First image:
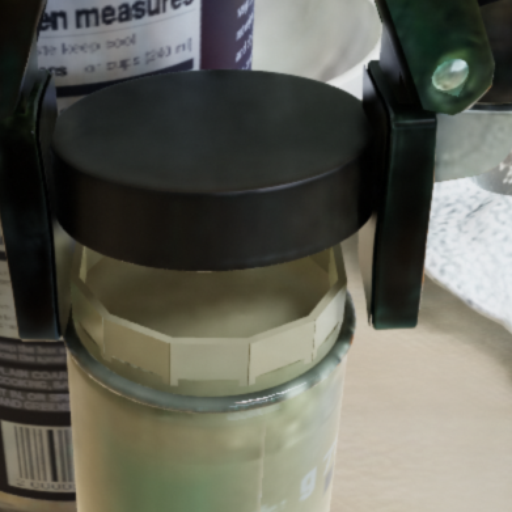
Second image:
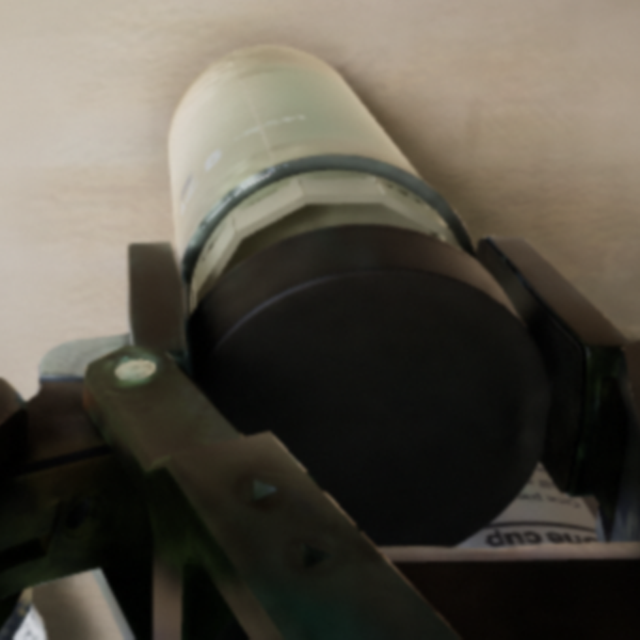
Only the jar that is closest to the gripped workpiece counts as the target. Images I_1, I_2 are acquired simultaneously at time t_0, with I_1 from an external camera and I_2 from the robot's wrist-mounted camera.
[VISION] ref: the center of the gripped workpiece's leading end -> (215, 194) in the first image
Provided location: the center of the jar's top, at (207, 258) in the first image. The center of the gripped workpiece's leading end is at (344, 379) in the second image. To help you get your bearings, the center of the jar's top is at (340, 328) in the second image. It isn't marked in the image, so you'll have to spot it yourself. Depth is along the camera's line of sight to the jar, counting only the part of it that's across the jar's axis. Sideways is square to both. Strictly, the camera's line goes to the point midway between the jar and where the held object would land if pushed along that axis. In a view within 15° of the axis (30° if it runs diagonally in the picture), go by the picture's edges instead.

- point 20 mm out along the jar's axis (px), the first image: (209, 147)
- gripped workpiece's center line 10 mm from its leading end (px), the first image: (213, 134)
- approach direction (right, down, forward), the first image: [-0.02, 0.83, 0.56]
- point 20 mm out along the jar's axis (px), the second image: (367, 398)
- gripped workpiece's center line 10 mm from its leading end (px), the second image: (361, 424)
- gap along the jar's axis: 10 mm
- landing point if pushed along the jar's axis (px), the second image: (332, 344)
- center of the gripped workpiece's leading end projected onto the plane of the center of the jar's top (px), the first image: (213, 248)
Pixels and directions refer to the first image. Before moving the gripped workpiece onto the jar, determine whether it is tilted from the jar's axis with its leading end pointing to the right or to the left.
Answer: right
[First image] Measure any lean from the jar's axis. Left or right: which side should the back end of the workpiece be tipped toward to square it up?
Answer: Right
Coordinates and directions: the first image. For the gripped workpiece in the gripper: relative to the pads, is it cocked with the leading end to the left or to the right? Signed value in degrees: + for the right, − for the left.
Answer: 0
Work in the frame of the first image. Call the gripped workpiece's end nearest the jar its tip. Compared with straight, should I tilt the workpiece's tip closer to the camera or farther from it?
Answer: Farther from the camera.
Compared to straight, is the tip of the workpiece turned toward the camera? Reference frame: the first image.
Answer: Yes
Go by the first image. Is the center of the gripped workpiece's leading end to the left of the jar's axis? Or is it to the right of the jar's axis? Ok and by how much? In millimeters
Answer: right, 1 mm
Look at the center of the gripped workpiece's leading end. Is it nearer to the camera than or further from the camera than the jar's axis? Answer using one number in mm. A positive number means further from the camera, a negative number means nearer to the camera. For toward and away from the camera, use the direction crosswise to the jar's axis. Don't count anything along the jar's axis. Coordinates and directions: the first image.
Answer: 3
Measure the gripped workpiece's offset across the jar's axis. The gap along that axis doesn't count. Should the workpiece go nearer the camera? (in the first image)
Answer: Yes
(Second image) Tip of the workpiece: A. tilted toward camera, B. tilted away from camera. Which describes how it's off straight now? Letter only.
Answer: A
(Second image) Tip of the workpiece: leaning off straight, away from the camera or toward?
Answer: Toward
